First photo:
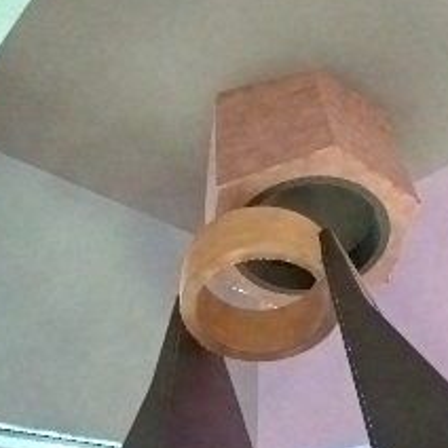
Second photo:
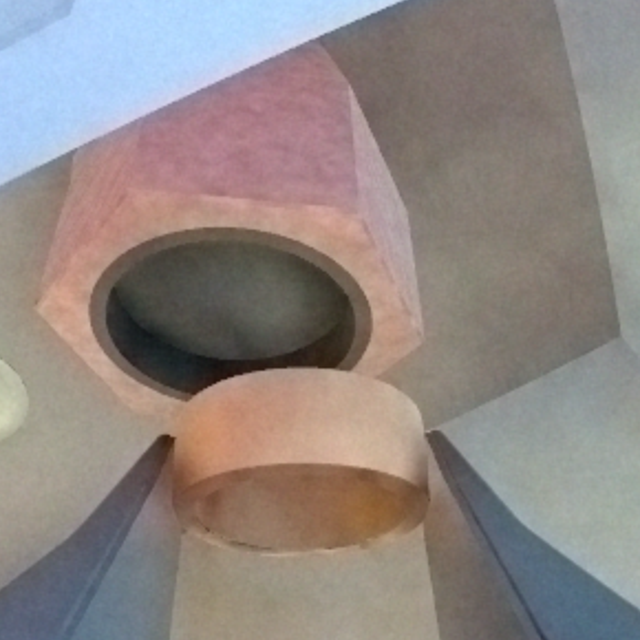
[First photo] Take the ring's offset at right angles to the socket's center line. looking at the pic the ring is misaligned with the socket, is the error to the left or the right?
to the left
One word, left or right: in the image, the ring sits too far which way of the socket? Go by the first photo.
left
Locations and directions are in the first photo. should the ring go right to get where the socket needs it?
yes
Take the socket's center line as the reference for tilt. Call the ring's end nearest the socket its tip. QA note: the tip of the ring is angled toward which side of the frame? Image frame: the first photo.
Right
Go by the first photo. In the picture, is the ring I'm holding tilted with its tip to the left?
No
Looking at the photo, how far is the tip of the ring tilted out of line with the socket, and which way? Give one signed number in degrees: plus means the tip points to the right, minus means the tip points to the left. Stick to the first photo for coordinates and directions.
2.1°
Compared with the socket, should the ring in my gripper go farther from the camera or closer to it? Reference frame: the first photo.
It should go farther from the camera.
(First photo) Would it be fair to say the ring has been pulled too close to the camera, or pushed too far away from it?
pulled
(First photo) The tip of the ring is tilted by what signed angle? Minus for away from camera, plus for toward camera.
-4.3°
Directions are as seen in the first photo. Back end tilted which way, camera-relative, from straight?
Toward the camera.
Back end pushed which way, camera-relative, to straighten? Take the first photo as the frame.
Away from the camera.
